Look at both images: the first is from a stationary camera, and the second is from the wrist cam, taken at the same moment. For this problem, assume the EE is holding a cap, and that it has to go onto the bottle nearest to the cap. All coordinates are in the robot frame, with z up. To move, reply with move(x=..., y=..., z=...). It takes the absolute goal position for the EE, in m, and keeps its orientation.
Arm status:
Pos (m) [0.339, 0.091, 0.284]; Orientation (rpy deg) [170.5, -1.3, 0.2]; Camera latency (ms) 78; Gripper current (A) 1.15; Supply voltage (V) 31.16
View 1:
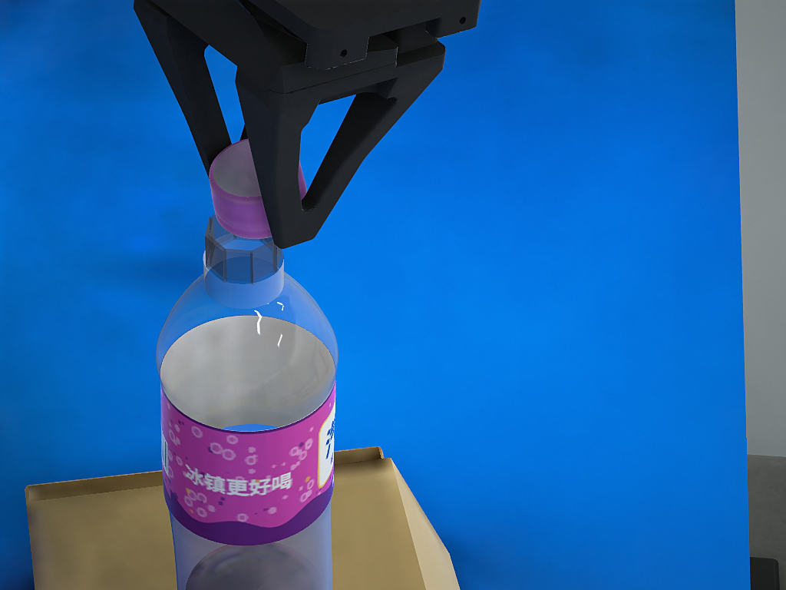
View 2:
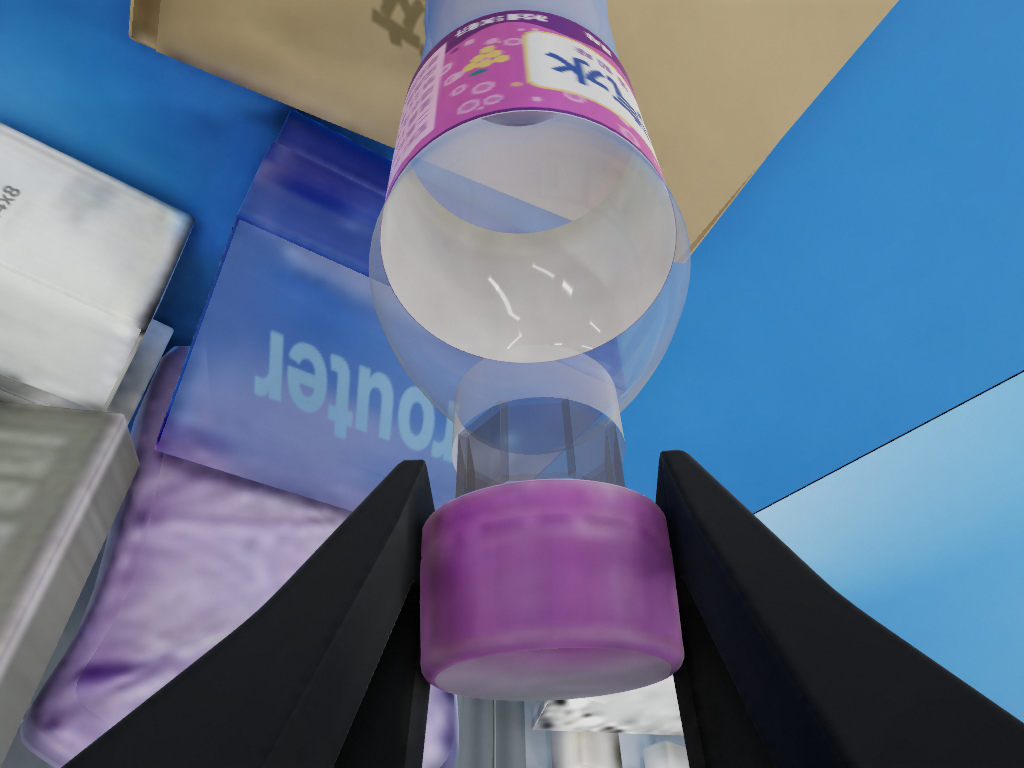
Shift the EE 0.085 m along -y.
move(x=0.339, y=0.006, z=0.284)
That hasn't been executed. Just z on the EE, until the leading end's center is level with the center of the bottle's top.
move(x=0.339, y=0.091, z=0.278)
